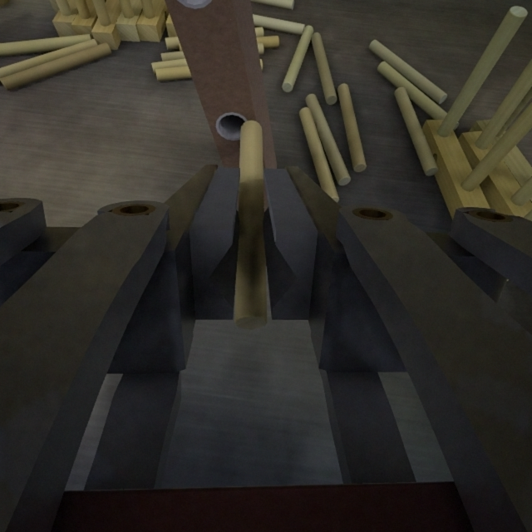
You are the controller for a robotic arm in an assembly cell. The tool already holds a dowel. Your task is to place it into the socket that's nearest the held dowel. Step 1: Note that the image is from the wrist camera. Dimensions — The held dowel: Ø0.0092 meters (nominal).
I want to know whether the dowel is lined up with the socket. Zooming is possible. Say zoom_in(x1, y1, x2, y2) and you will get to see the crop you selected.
zoom_in(200, 80, 330, 210)
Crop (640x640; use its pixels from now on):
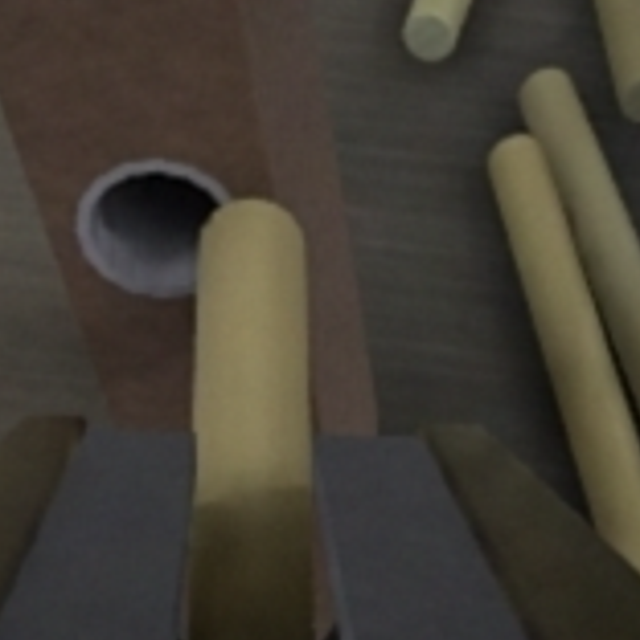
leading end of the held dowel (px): (252, 243)
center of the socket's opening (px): (160, 231)
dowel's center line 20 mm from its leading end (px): (251, 387)
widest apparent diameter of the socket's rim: 143 px
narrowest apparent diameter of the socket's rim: 114 px
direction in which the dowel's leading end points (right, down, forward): [-0.02, -0.82, 0.57]
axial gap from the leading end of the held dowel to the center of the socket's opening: 2 mm
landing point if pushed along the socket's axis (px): (252, 228)
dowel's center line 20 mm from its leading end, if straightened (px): (249, 409)

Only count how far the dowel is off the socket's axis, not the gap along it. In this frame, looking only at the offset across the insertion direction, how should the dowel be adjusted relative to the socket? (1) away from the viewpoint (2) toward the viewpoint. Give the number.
1

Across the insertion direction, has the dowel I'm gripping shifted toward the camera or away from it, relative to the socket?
It has shifted toward the camera.

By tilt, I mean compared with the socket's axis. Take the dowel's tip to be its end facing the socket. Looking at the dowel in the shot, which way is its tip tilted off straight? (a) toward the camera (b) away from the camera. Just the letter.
b

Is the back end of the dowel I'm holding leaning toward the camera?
Yes.

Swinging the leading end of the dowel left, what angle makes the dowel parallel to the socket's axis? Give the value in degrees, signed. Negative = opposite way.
-0.2

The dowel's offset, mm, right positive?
8 mm

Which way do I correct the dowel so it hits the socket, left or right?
left
